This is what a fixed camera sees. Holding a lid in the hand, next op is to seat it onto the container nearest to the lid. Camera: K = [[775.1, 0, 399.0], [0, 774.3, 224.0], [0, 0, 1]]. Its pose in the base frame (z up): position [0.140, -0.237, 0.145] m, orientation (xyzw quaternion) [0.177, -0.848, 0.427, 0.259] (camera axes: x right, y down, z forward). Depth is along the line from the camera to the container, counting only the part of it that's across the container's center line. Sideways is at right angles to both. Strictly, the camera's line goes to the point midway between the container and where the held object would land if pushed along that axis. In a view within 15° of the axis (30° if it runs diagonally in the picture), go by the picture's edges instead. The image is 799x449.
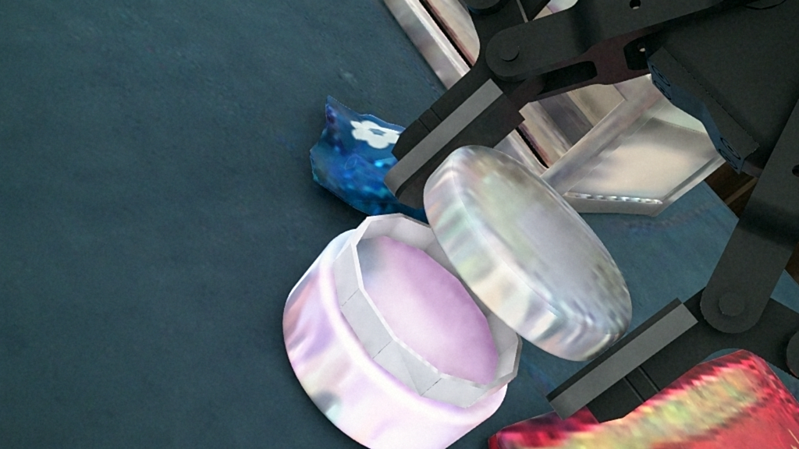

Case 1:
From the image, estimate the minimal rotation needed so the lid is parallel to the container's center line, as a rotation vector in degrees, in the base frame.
[-2, 1, 0]

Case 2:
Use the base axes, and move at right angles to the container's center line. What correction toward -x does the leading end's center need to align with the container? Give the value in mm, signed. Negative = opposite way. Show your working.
Move toward the bottom of the picture ≈ -6.3 mm, along [-0.89, 0.46, 0.00]
Move away from the viewer ≈ -7.5 mm, along [-0.46, -0.89, 0.00]
x: -6.3 × -0.89 + -7.5 × -0.46 = 9.1 mm
=> -9.1

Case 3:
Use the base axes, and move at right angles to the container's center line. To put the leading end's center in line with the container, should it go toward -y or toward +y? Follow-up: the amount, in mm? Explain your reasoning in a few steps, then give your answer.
Move toward the bottom of the picture ≈ -6.3 mm, along [-0.89, 0.46, 0.00]
Move away from the viewer ≈ -7.5 mm, along [-0.46, -0.89, 0.00]
y: -6.3 × 0.46 + -7.5 × -0.89 = 3.8 mm
=> 3.8 mm +y

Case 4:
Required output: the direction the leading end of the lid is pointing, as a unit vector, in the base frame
[0.02, 0.04, -1.00]

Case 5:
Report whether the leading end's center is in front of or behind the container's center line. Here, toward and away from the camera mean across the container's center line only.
behind

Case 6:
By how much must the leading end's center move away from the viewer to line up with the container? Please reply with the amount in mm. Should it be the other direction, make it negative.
-7.5

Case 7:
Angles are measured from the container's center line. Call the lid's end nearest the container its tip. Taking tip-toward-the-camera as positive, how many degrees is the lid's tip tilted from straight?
3 degrees
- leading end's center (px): (517, 258)
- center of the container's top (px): (440, 294)
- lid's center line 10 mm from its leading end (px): (545, 233)
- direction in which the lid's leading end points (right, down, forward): [-0.61, 0.64, 0.46]
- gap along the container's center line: 18.6 mm
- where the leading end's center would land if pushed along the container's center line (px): (468, 302)
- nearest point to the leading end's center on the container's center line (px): (489, 249)
